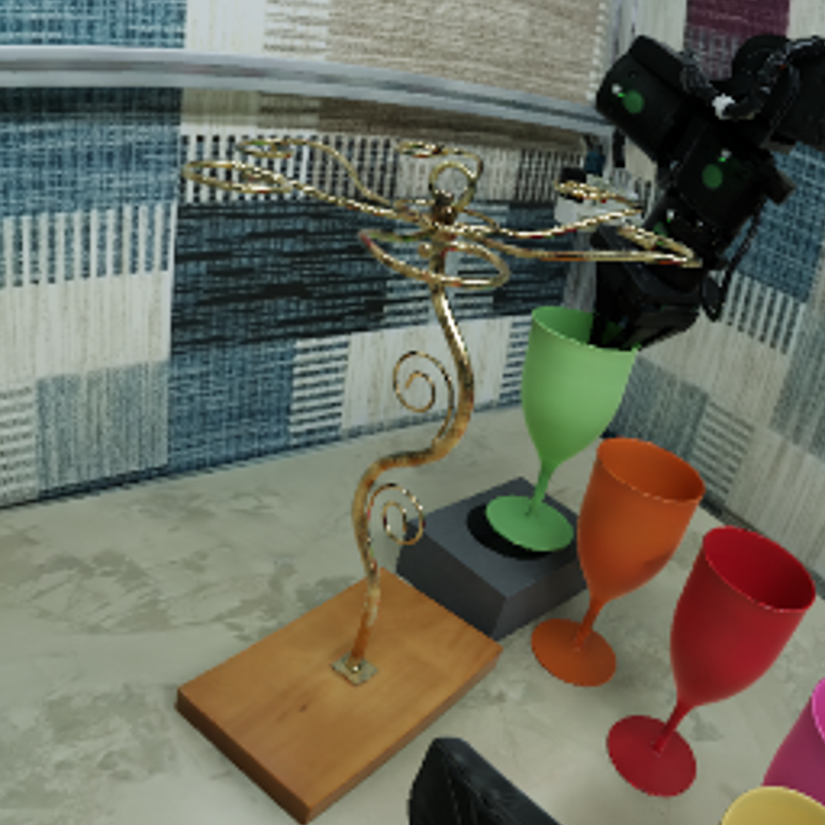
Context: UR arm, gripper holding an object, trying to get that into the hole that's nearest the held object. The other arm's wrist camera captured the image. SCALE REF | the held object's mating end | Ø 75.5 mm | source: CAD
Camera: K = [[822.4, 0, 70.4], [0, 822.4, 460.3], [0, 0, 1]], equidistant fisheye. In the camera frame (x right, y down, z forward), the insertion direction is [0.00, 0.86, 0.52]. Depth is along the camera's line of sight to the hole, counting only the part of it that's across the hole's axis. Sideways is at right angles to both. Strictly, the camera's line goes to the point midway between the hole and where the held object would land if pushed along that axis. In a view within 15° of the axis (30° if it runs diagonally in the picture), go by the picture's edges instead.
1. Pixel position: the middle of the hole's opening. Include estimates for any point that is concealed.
[510, 530]

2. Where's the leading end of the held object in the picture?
[529, 523]

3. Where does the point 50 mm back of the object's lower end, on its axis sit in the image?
[547, 469]

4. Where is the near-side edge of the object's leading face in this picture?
[521, 546]

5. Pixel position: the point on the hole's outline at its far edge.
[518, 508]

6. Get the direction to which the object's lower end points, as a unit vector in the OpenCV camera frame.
[-0.01, 0.86, 0.50]

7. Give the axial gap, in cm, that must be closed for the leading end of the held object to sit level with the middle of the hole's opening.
Unclear from this far: about 0.00 to 2.30 cm. A closer look would settle it.

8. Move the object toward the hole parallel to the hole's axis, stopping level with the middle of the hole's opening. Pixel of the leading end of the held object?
[524, 536]

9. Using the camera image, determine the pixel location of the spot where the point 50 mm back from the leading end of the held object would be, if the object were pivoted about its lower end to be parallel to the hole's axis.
[547, 469]

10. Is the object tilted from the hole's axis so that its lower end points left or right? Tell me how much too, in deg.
0°

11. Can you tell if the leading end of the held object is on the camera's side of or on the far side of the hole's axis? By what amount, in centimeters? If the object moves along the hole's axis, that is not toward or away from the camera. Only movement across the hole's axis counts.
Unclear from this view: somewhere between 1.00 cm to the camera's side and 1.20 cm to the far side. A closer look or another angle would help.

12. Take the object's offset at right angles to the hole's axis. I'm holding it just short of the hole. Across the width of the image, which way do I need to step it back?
To the left.
